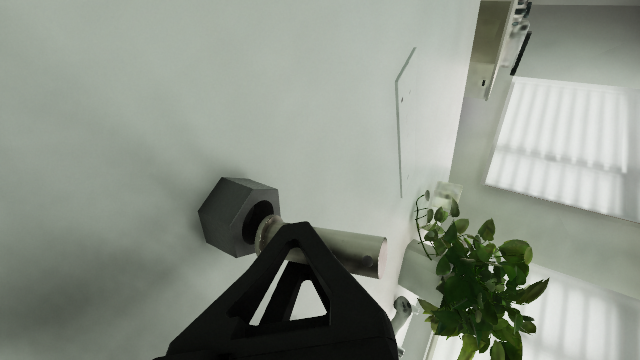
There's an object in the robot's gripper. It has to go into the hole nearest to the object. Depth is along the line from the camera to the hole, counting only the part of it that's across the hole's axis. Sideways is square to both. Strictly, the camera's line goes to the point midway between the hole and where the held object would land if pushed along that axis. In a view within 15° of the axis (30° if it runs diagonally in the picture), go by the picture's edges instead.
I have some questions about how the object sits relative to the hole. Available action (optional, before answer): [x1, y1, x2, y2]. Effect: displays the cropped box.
[220, 150, 430, 360]
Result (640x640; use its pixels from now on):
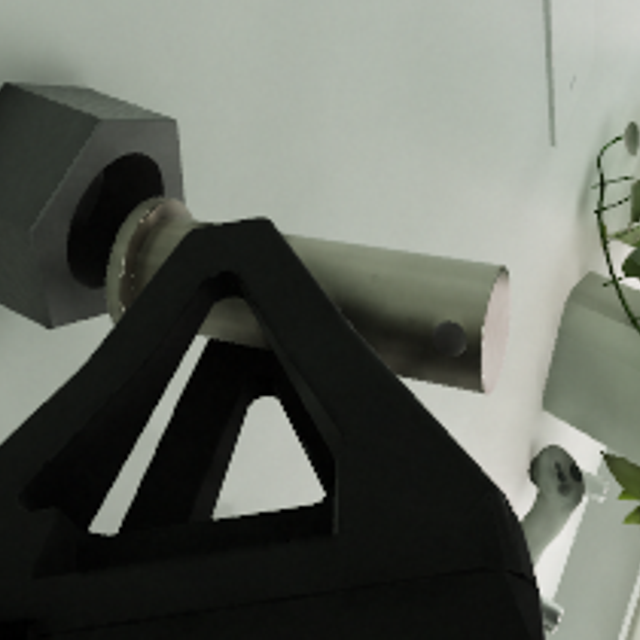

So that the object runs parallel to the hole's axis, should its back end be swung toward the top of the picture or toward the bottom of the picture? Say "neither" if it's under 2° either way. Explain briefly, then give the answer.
Leading end at (148, 268)
50 mm back along its center line: (411, 314)
If it were straight, that would be at (395, 381)
The difference has a component of 67.8 px toward the top of the picture
At about 6.47 px/mm, that's 67.8 / 6.47 = 10.5 mm
Its back end leans asin(10.5 / 50) = 12° that way, so its leading end points toward the bottom of the picture
Final answer: Down

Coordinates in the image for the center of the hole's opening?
(118, 220)

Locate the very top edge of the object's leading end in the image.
(166, 199)

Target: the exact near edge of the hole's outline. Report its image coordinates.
(78, 202)

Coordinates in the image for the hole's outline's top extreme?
(149, 156)

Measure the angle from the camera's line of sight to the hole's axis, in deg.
56

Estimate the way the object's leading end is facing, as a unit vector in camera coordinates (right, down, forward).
[-0.91, -0.07, 0.41]

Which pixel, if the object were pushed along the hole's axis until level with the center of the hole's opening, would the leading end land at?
(105, 248)

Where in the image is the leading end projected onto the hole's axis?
(161, 239)
